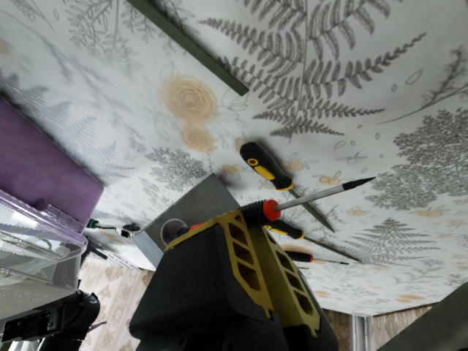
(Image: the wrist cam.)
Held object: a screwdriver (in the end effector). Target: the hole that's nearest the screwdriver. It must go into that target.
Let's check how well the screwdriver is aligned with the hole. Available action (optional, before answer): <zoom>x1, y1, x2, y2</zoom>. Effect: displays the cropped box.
<zoom>130, 180, 230, 280</zoom>
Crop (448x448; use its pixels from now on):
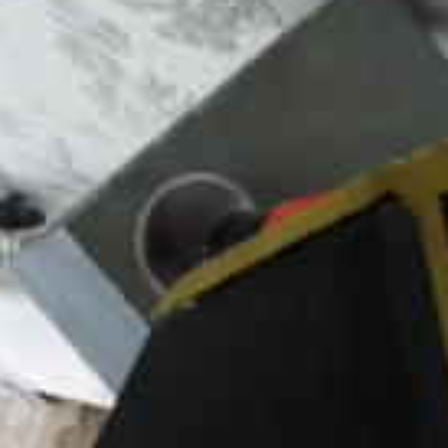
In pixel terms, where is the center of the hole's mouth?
(202, 240)
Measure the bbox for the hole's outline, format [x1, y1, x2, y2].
[142, 179, 259, 303]
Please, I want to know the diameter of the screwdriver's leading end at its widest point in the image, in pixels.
94 px
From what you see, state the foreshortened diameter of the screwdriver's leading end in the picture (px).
82 px
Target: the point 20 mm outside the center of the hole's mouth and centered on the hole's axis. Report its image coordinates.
(247, 219)
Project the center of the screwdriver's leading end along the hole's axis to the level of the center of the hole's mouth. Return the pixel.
(219, 266)
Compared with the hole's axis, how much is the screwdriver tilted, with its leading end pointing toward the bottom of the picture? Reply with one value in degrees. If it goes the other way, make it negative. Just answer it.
-2.4
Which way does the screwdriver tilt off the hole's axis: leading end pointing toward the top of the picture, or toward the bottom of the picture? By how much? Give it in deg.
up, 2.4°
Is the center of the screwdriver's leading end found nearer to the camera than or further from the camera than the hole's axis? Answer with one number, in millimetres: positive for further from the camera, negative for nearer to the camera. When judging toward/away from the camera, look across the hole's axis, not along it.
1.2
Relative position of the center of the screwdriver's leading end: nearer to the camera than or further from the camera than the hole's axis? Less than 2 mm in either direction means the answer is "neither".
neither
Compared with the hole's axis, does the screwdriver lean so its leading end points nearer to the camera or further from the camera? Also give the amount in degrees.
nearer, 5.1°
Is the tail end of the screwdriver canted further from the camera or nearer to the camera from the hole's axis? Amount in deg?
further, 5.1°
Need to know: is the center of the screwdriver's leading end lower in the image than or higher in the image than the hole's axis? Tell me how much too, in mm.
lower, 5.5 mm
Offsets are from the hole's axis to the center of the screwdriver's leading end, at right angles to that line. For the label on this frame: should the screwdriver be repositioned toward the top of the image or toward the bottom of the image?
Top
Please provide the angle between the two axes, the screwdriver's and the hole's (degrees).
5.7°
